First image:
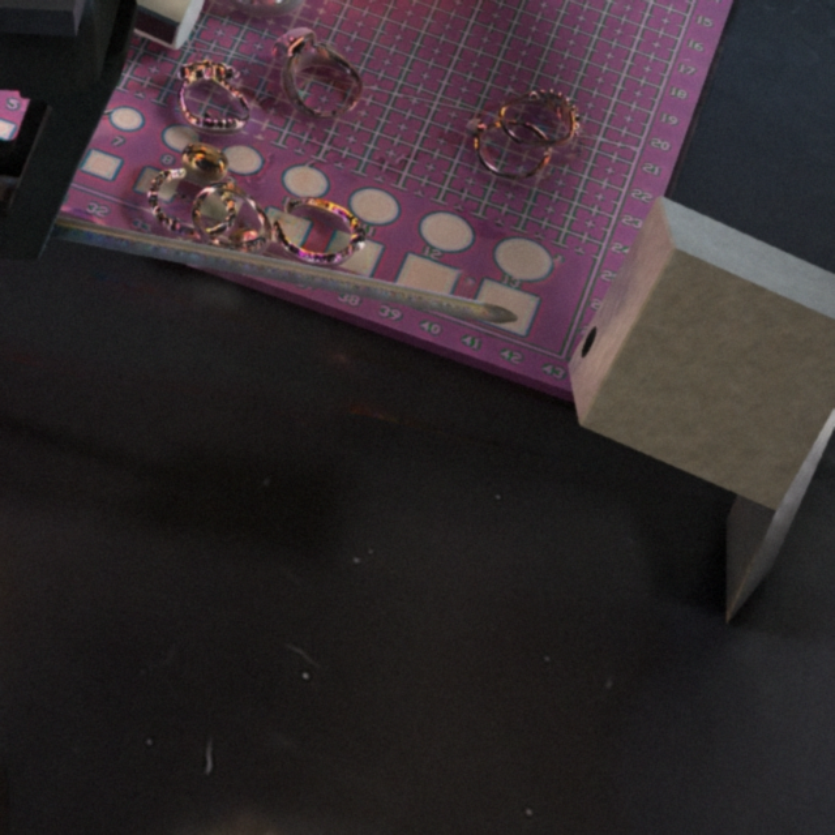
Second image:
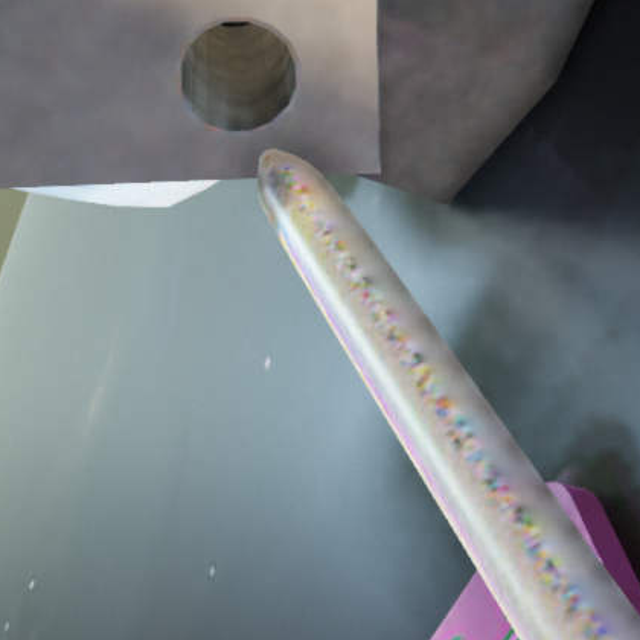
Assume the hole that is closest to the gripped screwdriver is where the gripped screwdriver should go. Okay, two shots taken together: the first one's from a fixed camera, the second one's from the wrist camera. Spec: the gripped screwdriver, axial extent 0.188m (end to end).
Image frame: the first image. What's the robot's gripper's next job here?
Tilt the gripped screwdriver's rear end 11° up in the image and 15° closer to the camera, pivoting on its leading end. Move the gripped screwdriver 1.6 mm up in the image. Then push it straight in.
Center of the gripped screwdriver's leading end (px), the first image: (517, 318)
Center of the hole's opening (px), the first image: (589, 341)
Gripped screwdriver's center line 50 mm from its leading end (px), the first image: (288, 268)
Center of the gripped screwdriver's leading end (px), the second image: (268, 155)
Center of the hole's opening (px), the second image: (237, 77)
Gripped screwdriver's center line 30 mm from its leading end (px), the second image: (477, 490)
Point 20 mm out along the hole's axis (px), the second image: (243, 191)
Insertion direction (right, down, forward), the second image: [-0.23, -0.38, 0.90]
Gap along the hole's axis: 16.2 mm
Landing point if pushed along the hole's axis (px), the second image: (261, 68)
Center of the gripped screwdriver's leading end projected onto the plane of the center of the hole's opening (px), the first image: (586, 348)
